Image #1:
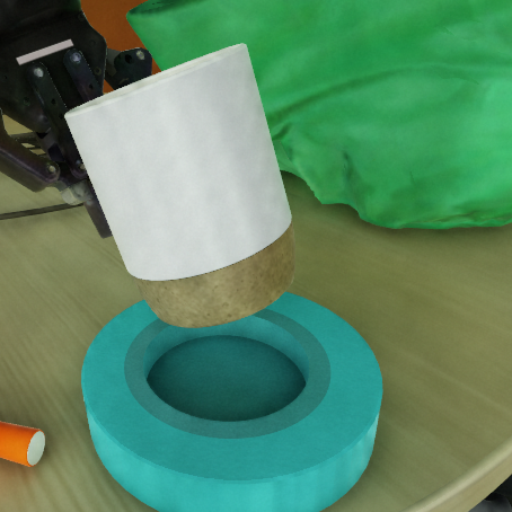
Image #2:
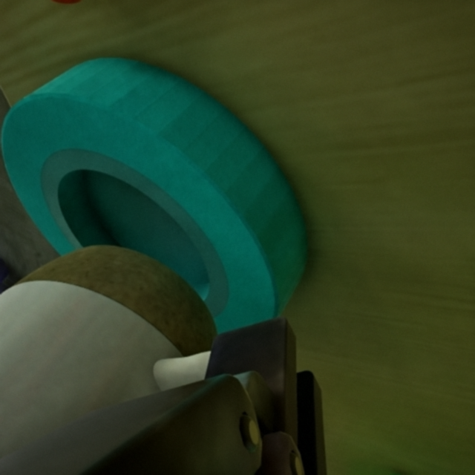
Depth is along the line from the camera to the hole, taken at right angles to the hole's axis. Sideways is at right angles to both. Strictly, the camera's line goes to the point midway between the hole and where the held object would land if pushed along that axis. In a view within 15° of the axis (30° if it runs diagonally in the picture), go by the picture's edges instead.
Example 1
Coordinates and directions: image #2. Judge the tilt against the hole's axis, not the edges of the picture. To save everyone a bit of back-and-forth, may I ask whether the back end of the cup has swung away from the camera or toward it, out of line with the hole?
Toward
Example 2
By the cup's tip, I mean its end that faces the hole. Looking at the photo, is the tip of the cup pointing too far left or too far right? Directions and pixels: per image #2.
It's pointing too far left.
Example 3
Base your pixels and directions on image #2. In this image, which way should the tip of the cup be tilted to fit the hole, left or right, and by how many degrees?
Right, 2 degrees
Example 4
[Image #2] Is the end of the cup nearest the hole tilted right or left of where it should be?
left
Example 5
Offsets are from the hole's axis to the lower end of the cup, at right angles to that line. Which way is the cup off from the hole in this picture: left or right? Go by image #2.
right
